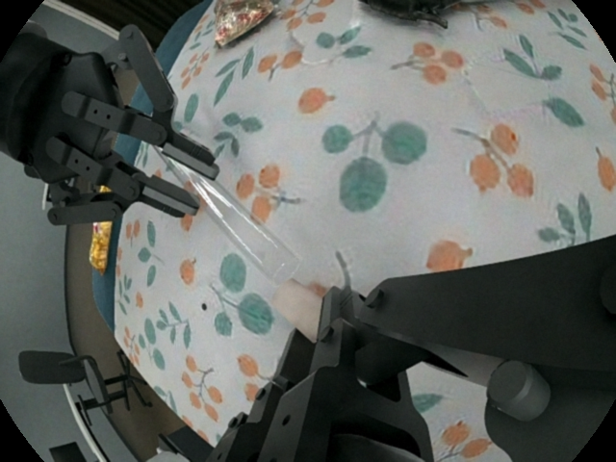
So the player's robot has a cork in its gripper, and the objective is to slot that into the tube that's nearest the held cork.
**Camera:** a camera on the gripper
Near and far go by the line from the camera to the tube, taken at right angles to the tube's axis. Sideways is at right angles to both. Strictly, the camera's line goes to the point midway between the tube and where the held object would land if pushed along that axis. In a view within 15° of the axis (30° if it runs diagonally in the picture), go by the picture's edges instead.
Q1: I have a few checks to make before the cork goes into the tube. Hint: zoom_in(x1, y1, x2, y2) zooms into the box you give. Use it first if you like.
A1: zoom_in(230, 240, 340, 350)
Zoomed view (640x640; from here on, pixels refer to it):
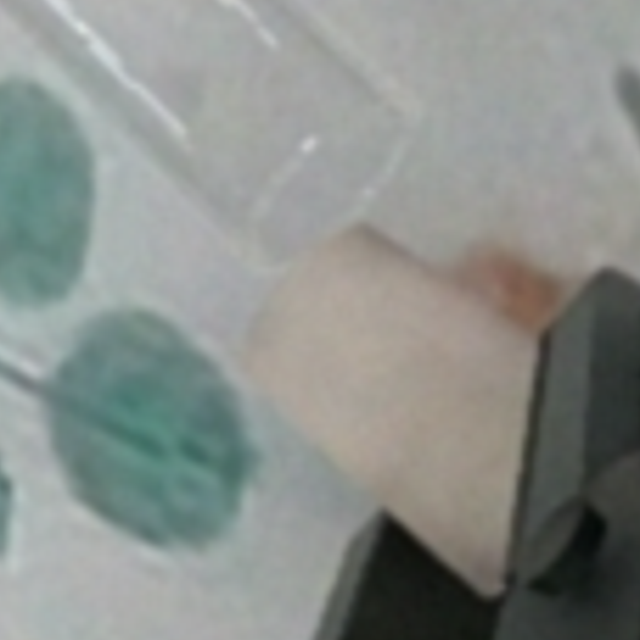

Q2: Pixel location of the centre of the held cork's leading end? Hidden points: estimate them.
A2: [303, 297]

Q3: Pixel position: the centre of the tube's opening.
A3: [336, 186]

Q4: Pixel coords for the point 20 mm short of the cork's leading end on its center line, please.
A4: [498, 450]

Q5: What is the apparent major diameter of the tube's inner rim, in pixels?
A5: 209 px

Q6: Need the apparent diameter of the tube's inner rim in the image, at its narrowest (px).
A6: 71 px

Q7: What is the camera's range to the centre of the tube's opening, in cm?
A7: 11.6 cm

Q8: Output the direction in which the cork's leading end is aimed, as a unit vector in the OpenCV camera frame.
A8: [-0.77, -0.53, 0.36]

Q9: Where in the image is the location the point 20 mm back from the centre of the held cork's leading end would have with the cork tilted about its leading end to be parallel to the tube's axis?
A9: [482, 467]

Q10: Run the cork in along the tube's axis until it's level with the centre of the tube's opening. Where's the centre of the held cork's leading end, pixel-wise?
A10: [265, 260]

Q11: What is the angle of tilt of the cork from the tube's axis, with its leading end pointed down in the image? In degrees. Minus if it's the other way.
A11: 5

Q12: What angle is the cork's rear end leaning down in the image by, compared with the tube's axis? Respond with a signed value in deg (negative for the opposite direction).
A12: -5

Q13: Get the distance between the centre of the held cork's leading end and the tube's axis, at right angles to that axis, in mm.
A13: 8.4 mm
